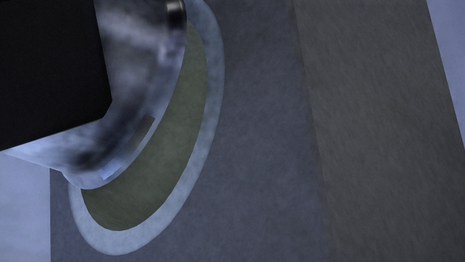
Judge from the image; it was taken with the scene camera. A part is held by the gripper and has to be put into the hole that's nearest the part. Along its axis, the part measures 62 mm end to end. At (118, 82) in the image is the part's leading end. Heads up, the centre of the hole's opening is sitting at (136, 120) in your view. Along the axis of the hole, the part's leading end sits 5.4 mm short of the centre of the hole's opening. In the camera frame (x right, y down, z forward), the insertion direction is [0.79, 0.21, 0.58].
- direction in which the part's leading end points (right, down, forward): [0.79, 0.27, 0.56]
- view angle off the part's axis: 63.6 degrees
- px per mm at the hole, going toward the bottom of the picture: 5.3
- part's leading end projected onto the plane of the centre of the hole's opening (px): (143, 89)

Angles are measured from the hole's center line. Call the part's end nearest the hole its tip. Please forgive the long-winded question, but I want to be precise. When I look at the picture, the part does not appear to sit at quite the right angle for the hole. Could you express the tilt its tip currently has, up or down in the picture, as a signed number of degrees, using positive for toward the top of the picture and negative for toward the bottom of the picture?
-3.4°

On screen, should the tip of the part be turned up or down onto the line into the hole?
up

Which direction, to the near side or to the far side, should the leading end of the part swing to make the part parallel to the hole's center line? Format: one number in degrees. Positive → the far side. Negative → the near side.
+1.5

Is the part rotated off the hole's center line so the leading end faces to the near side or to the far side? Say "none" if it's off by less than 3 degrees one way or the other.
none
